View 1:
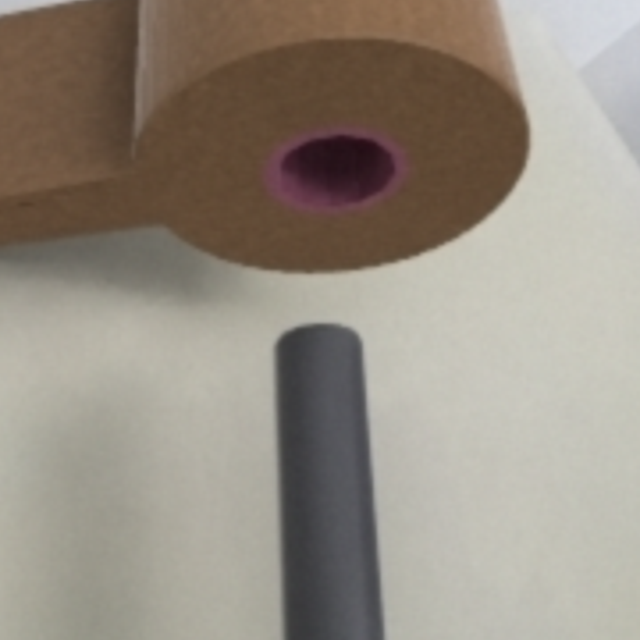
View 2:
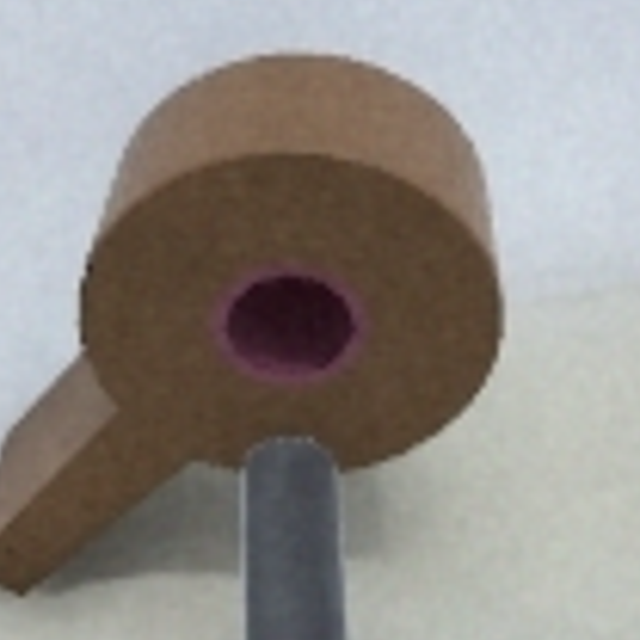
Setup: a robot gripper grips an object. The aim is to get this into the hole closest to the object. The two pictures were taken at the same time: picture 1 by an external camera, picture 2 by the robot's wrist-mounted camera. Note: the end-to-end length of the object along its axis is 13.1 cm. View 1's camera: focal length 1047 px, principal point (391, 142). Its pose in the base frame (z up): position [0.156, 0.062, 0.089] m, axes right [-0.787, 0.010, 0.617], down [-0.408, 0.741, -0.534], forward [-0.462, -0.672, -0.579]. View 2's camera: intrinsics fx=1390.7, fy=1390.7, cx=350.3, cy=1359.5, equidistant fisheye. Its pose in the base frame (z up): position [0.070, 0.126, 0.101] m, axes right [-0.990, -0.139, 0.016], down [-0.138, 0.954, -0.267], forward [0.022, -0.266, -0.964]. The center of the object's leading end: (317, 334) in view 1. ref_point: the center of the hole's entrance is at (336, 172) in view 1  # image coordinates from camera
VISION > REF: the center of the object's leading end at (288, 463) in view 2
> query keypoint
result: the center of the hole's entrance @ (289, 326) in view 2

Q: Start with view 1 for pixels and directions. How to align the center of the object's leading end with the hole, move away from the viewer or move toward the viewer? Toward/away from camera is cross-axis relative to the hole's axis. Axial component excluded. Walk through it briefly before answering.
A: View 1: leading end at (317, 334), hole at (336, 172)
View 2: leading end at (288, 463), hole at (289, 326)
Let g be the gap along the axis, d the offset away from view 1's camera, and s the offset to the right in view 1
s ≈ -4.1 mm
In view 1 it looks 19.6 mm out along the axis: 0.81 g + 0.59 d + 0.01 s = 19.6
In view 2 it looks 1.1 mm across the axis (right is positive): 0.68 d + 0.74 s = 1.1
Solving: g = 19.8 mm, d = 6.1 mm
So: toward
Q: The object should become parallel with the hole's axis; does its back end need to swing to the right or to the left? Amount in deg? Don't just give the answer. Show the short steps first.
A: Leading end at (317, 334)
30 mm back along its center line: (332, 597)
If it were straight, that would be at (337, 590)
The difference has a component of 6.3 px to the left
At about 9.38 px/mm, that's 6.3 / 9.38 = 0.7 mm
Its back end leans asin(0.7 / 30) = 1° that way, so its leading end points to the right
So: right, 1°
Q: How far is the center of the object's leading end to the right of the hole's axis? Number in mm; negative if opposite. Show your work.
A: Leading end at (317, 334), hole at (336, 172)
Gap along the axis ≈ 19.8 mm
Pushed straight in, it lands at (307, 202)
Its miss has a component of 31.3 px to the left
Scale that way ≈ 7.58 px/mm
Offset = 31.3 / 7.58 = 4.1 mm
So: -4.1
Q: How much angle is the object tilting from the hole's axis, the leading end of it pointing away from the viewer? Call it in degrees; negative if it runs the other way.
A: -7
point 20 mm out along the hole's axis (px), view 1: (349, 308)
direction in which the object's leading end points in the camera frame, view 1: [-0.09, -0.86, 0.50]
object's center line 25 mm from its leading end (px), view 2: (295, 620)
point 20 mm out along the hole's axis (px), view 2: (282, 415)
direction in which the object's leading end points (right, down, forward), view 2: [-0.05, -0.99, 0.15]
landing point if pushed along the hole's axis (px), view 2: (295, 373)
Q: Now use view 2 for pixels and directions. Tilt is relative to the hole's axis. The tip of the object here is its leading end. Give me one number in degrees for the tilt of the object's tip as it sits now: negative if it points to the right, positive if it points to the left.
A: +4°
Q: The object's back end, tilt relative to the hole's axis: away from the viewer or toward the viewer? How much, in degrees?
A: away, 6°
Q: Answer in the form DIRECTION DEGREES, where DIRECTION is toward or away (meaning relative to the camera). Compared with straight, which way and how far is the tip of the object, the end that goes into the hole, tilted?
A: toward 6
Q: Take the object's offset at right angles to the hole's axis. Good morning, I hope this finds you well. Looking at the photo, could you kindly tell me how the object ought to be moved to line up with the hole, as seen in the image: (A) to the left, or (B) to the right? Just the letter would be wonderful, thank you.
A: A
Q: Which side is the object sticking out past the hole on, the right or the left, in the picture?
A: right
